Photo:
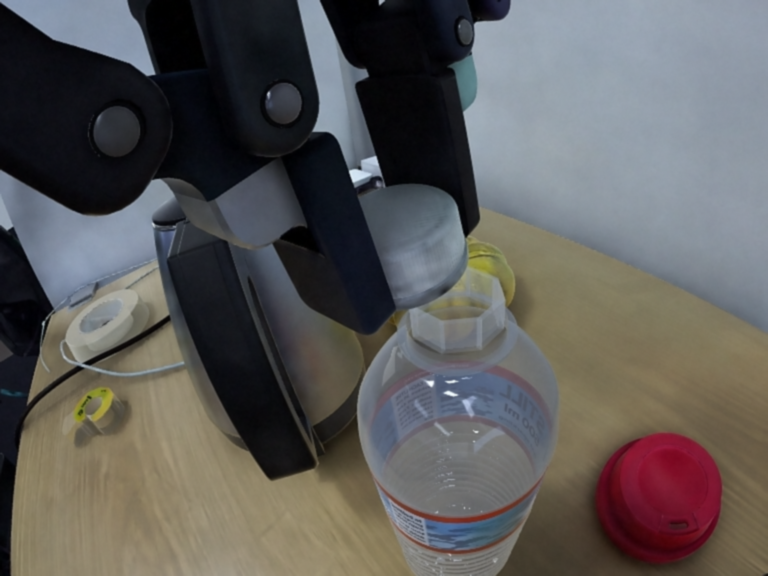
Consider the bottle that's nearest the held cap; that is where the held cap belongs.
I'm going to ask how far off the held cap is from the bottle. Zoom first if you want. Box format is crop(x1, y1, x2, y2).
crop(250, 190, 560, 500)
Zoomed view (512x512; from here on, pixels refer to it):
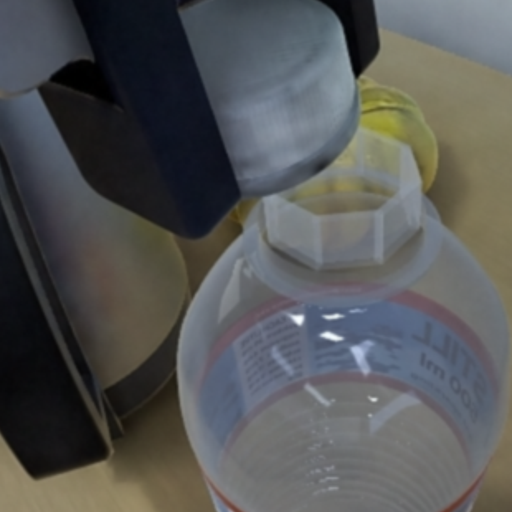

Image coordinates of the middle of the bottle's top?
[339, 169]

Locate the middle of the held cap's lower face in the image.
[251, 120]

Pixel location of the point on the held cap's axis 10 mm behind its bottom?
[233, 59]

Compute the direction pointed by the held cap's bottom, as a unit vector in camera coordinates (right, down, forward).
[0.26, 0.71, 0.65]

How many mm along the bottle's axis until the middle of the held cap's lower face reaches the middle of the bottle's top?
10 mm

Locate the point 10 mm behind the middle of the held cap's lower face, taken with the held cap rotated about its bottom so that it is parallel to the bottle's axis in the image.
[242, 52]

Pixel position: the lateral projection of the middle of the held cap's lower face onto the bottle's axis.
[336, 107]

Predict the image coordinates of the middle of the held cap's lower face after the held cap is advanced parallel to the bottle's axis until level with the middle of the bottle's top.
[260, 182]

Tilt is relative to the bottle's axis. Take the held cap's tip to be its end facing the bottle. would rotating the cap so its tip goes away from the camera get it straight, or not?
no

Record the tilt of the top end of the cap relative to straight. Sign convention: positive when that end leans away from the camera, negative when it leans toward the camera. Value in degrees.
-8.3°

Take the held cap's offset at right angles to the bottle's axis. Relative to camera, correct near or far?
Far
